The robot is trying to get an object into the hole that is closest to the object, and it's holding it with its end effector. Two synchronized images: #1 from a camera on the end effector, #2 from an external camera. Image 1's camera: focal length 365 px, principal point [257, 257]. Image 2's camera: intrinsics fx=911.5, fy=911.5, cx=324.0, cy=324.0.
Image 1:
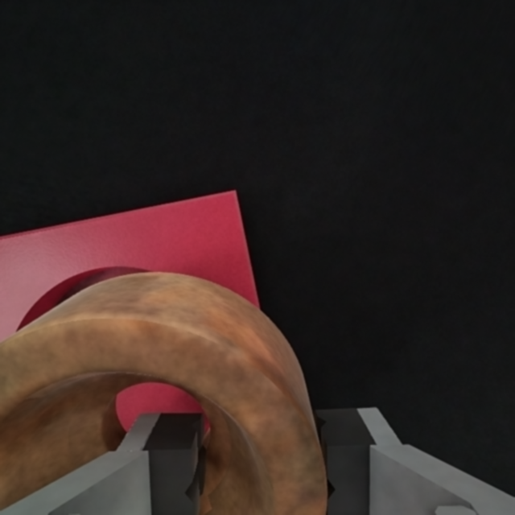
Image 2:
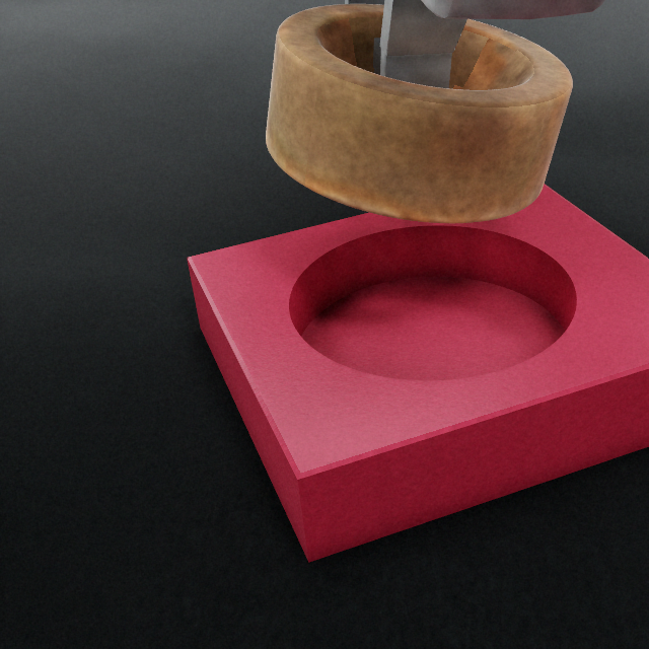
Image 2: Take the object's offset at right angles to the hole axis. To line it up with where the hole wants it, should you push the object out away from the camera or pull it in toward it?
Pull in

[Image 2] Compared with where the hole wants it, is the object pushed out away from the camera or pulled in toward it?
Pushed out

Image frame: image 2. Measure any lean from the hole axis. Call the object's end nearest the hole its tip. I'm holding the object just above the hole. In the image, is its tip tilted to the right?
No

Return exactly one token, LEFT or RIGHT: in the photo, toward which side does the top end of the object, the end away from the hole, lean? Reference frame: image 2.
RIGHT

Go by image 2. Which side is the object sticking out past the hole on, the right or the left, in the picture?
left

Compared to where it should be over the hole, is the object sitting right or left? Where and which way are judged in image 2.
left
